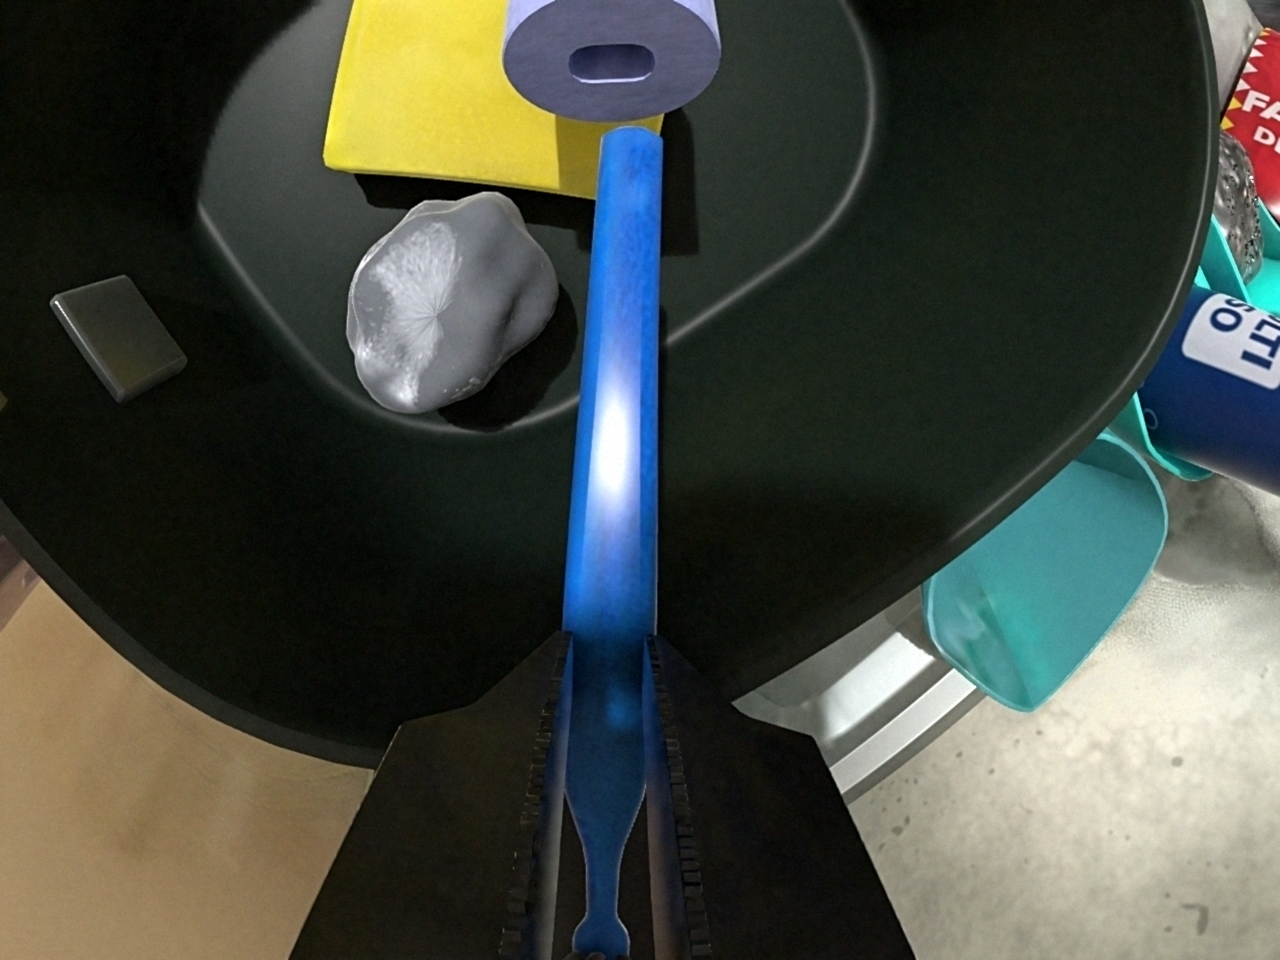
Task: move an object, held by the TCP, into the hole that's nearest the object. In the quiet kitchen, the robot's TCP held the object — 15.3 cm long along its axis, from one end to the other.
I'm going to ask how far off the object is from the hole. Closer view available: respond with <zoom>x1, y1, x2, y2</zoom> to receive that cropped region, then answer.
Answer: <zoom>460, 20, 850, 410</zoom>
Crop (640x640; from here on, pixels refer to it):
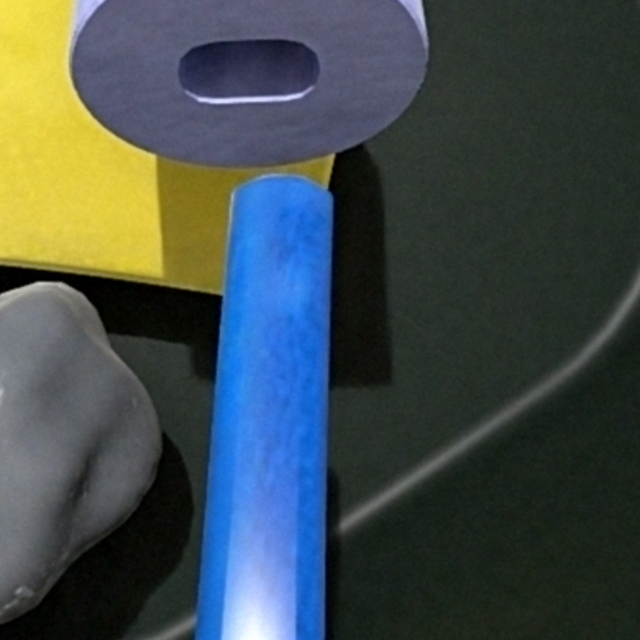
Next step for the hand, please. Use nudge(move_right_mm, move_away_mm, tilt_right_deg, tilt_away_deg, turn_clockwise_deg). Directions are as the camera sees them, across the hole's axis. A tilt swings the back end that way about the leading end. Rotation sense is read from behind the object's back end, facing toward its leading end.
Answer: nudge(-2.8, -0.5, 4, -4, 0)
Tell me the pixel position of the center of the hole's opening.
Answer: x=248, y=71
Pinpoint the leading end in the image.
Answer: x=282, y=184
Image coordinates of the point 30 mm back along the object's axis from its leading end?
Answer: x=267, y=501
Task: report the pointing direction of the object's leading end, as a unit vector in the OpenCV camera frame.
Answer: [0.04, -1.00, -0.04]
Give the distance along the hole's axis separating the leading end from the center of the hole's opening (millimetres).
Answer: 14 mm
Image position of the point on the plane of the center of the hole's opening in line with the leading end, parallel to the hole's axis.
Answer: x=278, y=74
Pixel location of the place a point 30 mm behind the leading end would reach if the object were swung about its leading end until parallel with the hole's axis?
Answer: x=295, y=493
